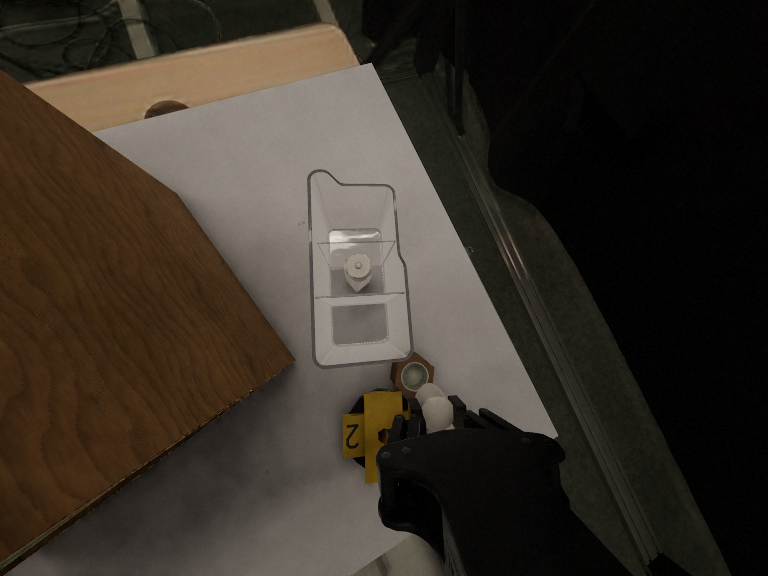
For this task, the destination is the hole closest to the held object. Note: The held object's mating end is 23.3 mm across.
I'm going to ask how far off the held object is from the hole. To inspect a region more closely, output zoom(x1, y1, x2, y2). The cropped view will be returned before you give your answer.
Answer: zoom(370, 320, 480, 430)
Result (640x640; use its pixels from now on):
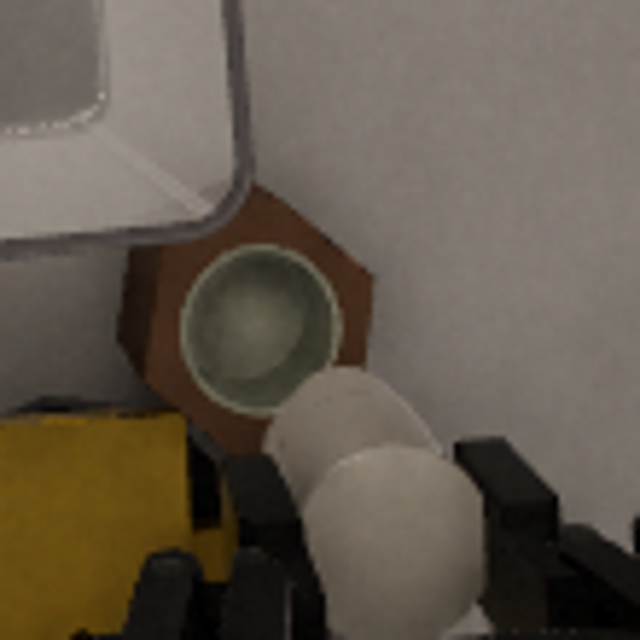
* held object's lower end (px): [343, 447]
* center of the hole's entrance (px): [261, 329]
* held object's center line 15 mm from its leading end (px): [371, 501]
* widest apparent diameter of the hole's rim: 158 px
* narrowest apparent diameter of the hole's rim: 146 px
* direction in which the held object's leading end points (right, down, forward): [-0.05, 0.00, 1.00]

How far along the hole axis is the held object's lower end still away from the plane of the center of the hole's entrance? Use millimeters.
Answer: Can't tell exactly at this size: about 12 to 36 mm. A closer look would help.
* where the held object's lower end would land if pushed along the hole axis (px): [308, 410]
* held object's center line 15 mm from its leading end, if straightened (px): [379, 485]

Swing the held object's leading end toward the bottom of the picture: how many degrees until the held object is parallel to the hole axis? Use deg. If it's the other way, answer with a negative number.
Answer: 8

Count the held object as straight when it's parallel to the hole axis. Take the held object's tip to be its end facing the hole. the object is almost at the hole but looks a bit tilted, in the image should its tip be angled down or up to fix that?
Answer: its tip should be angled down.

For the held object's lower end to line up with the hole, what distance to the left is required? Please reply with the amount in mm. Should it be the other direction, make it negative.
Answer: 7

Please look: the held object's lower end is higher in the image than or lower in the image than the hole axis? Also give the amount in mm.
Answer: lower, 13 mm

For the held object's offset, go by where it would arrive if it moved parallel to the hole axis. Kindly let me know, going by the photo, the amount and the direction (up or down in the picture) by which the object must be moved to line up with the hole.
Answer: Up, 13 mm

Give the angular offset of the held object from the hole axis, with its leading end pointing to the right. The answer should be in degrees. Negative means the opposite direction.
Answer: 4

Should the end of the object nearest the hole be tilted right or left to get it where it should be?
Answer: left
